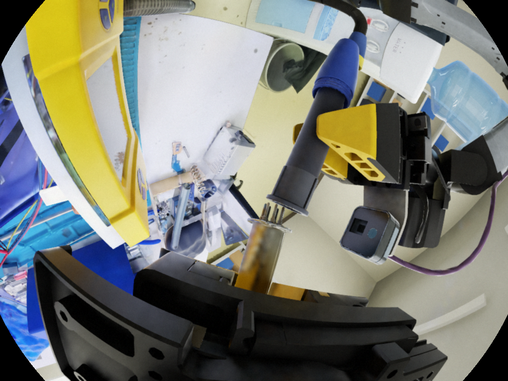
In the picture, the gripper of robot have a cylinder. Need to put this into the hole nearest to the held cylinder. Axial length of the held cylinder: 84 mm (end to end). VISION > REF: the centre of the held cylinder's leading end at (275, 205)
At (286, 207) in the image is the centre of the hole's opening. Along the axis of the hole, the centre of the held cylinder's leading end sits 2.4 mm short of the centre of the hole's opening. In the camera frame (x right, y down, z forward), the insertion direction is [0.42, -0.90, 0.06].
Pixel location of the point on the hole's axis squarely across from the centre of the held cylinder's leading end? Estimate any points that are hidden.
(285, 210)
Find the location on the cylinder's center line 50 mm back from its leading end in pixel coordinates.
(252, 282)
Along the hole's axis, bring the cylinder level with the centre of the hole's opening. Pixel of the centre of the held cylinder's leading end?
(276, 202)
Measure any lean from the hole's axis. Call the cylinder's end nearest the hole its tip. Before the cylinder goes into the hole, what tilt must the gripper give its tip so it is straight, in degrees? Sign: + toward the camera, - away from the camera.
+10°
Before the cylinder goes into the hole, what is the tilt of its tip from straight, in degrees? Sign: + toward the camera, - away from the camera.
-10°
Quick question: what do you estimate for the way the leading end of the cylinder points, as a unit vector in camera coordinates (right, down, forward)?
[0.28, -0.93, 0.25]
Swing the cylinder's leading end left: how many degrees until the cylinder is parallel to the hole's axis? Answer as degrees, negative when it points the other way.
-10
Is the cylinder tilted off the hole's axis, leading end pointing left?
Yes
